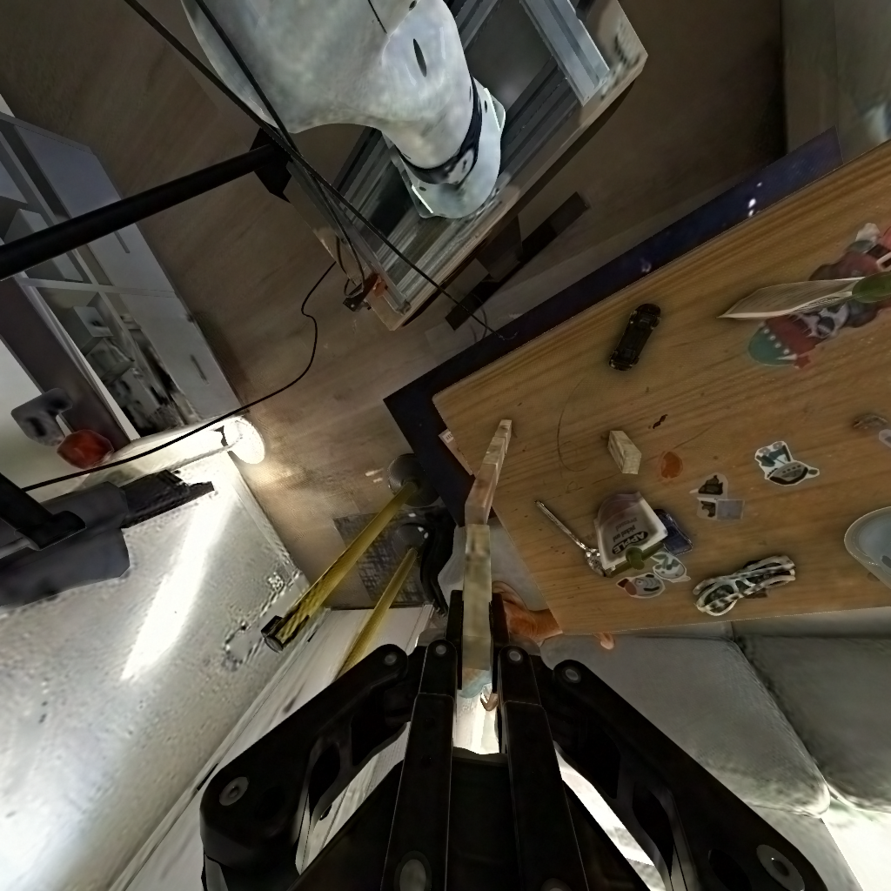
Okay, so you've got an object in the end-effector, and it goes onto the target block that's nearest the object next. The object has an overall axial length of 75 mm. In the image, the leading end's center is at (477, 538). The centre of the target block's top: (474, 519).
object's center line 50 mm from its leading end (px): (476, 603)
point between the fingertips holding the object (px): (475, 608)
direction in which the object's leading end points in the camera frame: [0.11, -0.41, 0.91]
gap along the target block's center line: 19.1 mm
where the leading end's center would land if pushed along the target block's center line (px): (482, 521)

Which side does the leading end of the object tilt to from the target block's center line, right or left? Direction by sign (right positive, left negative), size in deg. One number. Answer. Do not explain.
-11

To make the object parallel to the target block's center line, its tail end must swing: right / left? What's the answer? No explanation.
left

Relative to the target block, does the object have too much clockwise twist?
Yes.

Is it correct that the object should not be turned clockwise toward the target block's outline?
Yes

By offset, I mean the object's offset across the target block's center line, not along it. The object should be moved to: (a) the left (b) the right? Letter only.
a

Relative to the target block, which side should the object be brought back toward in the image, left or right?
Left
